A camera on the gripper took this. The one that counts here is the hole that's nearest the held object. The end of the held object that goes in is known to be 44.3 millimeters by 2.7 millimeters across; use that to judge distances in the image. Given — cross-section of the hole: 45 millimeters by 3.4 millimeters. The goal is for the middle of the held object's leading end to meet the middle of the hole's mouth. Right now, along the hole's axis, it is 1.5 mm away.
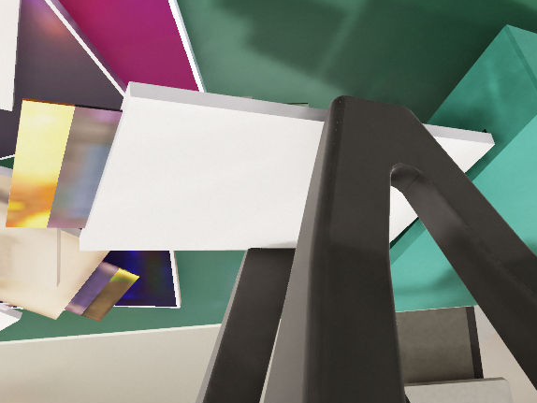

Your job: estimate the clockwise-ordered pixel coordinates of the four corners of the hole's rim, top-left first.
(485, 127), (491, 141), (382, 258), (378, 246)
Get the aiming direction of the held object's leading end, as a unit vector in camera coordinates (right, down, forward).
[0.79, 0.04, 0.61]
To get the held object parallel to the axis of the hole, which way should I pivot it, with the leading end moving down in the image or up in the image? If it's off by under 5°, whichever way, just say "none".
none
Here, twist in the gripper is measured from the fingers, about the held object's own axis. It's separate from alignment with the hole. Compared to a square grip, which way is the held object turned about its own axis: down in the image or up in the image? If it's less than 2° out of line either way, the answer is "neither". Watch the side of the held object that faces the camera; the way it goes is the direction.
neither
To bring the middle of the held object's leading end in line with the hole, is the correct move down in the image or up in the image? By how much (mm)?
down, 0.5 mm
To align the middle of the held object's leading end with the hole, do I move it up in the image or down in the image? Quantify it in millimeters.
down, 0.5 mm
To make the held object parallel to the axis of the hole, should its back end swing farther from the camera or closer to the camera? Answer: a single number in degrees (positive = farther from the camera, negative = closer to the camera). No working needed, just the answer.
-1
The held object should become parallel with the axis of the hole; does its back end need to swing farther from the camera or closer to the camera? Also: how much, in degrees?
closer, 1°
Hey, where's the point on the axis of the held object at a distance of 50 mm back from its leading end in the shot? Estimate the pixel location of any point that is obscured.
(191, 183)
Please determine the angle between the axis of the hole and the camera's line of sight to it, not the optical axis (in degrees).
52°
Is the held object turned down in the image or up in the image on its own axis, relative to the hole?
down
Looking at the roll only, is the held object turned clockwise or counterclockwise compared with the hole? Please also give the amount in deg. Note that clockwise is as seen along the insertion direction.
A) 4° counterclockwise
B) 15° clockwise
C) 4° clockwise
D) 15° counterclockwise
C
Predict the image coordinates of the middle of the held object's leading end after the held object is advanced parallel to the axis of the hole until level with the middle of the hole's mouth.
(437, 197)
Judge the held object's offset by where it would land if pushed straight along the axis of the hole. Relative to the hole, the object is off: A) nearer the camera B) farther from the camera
A
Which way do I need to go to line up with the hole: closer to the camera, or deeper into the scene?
Deeper into the scene.
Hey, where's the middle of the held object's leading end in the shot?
(431, 197)
